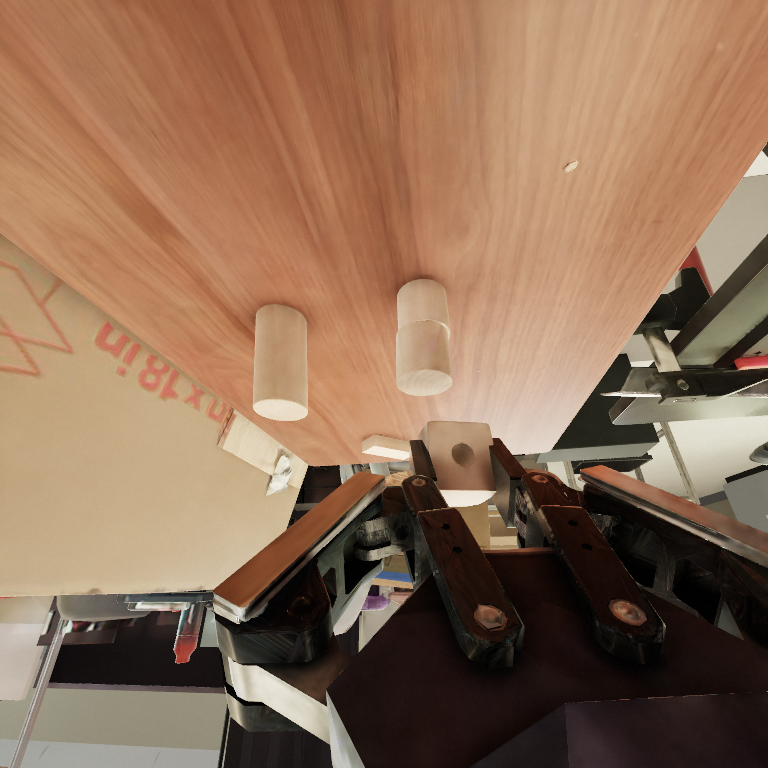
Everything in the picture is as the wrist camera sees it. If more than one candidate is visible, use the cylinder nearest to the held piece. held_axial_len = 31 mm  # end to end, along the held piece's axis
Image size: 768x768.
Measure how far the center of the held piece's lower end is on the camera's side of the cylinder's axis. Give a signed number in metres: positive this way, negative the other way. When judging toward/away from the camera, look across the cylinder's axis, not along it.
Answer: +0.0009

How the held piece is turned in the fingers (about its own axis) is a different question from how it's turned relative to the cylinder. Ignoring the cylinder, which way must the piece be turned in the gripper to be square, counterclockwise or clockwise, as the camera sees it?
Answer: It must be turned counterclockwise in the gripper.

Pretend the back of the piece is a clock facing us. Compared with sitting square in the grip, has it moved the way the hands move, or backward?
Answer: It has moved the way the hands move, 9°.

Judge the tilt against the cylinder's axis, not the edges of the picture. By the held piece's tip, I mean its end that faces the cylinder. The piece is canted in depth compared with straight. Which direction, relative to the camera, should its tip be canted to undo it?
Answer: Toward the camera

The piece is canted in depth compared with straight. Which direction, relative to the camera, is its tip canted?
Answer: Away from the camera

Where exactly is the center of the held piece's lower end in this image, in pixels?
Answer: (448, 433)

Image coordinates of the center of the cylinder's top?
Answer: (424, 384)

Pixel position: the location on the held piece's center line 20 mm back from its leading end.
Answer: (453, 475)

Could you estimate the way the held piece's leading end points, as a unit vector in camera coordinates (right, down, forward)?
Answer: [-0.02, -0.86, 0.51]

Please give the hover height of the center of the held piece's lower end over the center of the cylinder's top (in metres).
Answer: 0.0281

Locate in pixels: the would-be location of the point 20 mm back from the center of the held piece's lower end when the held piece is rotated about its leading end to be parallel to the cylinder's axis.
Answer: (452, 476)

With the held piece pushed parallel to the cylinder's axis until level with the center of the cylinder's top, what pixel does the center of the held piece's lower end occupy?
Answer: (443, 381)
